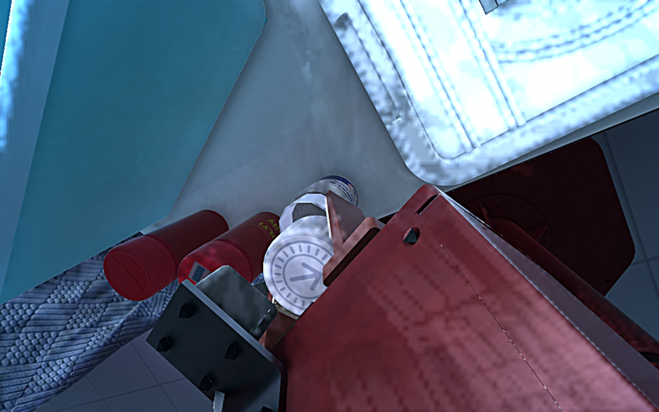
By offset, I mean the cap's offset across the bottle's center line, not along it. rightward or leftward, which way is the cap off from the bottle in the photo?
rightward
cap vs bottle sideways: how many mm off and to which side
17.5 mm, right
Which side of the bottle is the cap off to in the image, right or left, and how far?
Right, 17.5 mm
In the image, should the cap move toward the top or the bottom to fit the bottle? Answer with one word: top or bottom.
top
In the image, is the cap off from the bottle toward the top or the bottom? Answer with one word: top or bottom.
bottom
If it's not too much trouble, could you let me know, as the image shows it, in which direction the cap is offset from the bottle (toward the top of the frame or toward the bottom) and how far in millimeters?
Toward the bottom of the frame, 2.6 mm
